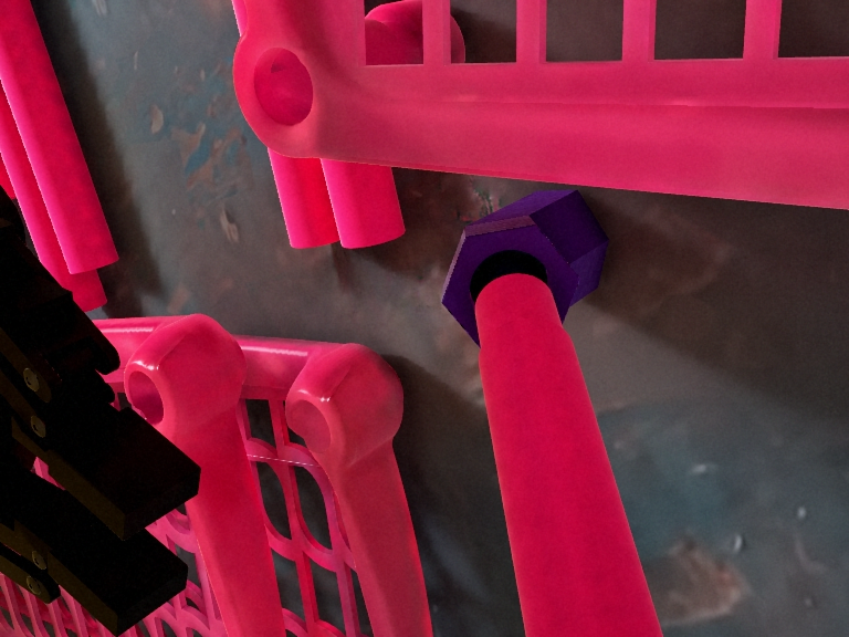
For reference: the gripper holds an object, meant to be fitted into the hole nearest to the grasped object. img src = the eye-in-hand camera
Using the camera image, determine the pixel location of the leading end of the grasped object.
[513, 305]
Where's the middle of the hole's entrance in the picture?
[510, 290]
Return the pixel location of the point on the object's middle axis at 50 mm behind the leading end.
[541, 419]
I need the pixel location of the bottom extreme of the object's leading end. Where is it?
[510, 337]
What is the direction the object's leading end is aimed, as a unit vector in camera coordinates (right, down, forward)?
[-0.06, -0.58, 0.82]
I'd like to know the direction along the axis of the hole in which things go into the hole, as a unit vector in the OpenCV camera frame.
[0.03, -0.19, 0.98]
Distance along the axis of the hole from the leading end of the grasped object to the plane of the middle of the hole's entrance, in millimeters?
Unclear when looking along the axis: probably 0 to 16 mm. A side view would help.
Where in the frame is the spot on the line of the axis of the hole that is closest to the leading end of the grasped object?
[512, 294]
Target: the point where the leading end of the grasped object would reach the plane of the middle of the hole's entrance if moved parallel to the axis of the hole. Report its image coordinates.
[512, 301]
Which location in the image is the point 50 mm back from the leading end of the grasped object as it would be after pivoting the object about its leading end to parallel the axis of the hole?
[525, 341]
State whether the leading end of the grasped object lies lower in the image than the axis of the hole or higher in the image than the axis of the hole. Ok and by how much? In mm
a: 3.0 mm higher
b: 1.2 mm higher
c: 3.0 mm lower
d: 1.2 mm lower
c
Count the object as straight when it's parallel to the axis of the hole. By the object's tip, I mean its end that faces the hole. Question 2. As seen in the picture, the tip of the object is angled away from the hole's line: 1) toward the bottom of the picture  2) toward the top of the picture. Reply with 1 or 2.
2
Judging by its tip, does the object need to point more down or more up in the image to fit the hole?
down
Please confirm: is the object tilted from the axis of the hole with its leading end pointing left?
Yes
